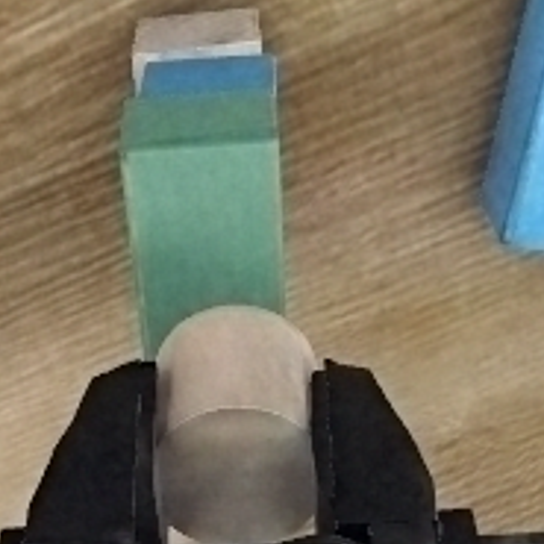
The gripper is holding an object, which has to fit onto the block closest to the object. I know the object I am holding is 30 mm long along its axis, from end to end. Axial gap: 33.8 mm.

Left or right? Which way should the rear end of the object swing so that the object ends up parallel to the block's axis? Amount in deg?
0°
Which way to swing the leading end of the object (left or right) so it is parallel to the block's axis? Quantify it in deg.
0°
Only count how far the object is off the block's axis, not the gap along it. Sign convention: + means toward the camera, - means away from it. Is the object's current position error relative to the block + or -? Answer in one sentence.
The error is +.
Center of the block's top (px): (210, 293)
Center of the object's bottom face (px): (235, 374)
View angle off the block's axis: 27°
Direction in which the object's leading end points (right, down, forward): [-0.01, -0.61, 0.79]
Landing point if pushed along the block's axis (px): (234, 285)
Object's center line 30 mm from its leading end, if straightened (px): (237, 474)
